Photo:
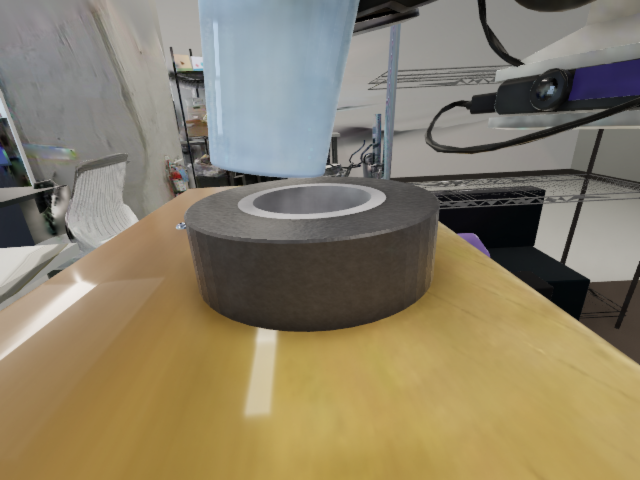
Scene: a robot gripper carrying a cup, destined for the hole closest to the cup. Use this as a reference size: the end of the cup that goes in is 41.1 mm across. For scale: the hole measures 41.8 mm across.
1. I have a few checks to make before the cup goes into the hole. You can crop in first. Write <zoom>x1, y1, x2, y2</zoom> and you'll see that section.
<zoom>60, 0, 430, 370</zoom>
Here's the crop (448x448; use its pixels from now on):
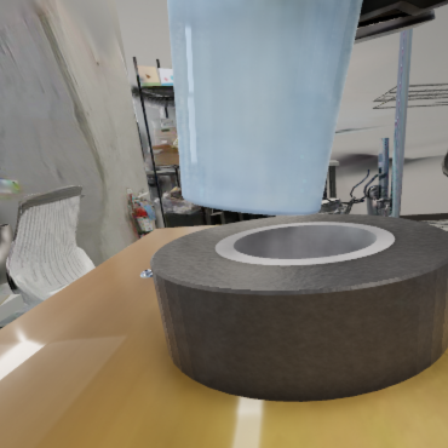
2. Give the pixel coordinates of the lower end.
(253, 205)
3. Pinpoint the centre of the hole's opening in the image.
(305, 239)
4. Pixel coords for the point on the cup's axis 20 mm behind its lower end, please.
(257, 129)
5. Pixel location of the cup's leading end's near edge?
(249, 214)
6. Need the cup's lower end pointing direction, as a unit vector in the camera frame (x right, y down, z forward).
[-0.11, 0.94, 0.31]
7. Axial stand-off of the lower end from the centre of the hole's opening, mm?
11 mm
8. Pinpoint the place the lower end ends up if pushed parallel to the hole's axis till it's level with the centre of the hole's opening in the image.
(257, 242)
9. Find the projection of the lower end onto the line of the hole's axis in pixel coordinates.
(303, 202)
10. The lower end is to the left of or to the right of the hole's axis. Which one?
left
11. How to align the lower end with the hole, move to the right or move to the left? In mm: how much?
14 mm right
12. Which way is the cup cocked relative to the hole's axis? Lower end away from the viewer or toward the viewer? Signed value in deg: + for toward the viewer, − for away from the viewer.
1.6
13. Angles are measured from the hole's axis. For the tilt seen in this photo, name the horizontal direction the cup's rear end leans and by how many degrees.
Right, 9.3°
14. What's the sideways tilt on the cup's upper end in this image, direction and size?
Right, 9.3°
